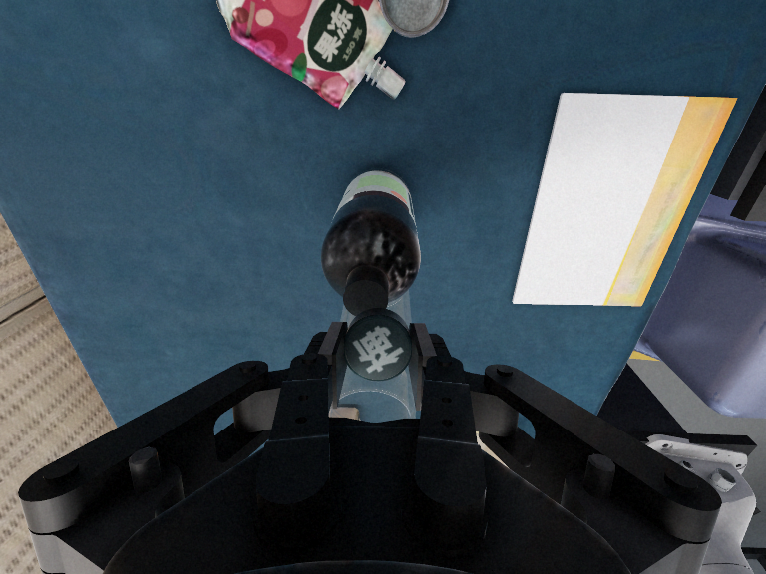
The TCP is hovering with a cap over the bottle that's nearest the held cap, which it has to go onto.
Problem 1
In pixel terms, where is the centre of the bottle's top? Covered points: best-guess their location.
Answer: (365,299)
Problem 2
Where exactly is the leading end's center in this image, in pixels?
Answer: (378,338)
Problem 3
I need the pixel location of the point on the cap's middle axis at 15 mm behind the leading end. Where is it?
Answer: (377,349)
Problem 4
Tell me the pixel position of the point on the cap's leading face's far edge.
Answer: (375,369)
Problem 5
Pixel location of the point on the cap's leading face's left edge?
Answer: (346,336)
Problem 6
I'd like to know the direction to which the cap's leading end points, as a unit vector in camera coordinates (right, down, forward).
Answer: [0.00, -0.16, 0.99]
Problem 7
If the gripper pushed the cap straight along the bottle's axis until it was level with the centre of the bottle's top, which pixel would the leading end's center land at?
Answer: (379,306)
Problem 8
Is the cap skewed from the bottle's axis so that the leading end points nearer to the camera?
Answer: no
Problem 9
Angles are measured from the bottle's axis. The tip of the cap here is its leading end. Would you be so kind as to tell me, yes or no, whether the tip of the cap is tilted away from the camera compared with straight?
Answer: Yes
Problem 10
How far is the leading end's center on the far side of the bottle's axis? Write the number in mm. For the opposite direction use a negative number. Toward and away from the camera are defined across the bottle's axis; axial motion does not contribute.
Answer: 3.3
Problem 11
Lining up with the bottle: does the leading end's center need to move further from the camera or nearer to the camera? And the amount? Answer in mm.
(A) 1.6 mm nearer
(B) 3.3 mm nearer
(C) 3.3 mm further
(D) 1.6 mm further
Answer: B
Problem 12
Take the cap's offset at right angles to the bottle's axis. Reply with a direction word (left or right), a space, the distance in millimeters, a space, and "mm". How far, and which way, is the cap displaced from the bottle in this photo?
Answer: right 7.8 mm
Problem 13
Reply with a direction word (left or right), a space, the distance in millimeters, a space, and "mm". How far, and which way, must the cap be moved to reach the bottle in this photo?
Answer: left 7.8 mm
